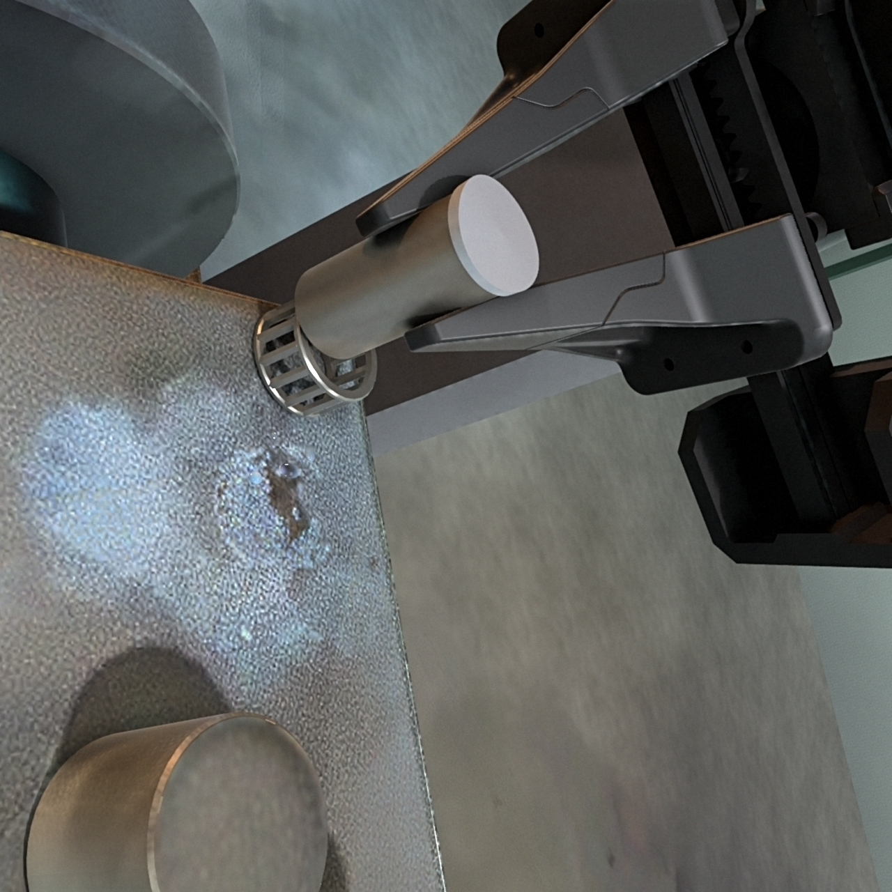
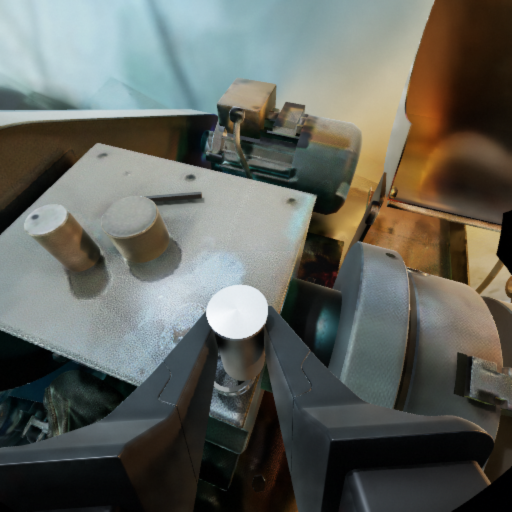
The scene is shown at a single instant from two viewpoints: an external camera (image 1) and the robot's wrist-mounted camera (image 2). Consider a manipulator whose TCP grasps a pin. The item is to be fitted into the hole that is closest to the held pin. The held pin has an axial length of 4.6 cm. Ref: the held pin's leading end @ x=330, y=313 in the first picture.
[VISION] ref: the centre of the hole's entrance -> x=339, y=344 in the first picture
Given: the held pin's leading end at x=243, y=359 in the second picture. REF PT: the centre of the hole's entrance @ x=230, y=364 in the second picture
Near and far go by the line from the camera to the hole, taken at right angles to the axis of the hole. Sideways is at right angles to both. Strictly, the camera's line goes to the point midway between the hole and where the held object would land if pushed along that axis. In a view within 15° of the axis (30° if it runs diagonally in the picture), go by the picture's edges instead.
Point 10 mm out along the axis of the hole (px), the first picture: x=376, y=328
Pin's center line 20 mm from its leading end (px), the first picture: x=398, y=281
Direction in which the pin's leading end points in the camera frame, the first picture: [-0.73, 0.22, 0.65]
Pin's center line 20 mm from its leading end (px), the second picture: x=241, y=341
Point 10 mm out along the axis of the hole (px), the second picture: x=228, y=359
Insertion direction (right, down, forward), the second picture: [0.01, 0.54, 0.84]
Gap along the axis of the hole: 2 mm
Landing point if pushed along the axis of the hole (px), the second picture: x=243, y=360
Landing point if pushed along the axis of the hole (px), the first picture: x=323, y=316
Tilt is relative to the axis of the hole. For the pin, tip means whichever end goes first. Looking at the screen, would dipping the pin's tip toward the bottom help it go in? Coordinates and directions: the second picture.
No
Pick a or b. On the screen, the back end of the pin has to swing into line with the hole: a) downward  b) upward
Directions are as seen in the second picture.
a
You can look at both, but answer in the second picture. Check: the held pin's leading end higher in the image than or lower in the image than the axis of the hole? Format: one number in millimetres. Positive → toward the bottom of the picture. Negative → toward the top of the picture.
-2
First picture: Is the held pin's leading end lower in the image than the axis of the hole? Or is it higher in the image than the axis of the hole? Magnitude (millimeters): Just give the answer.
6 mm higher
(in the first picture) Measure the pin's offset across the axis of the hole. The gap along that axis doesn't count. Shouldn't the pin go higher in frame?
No
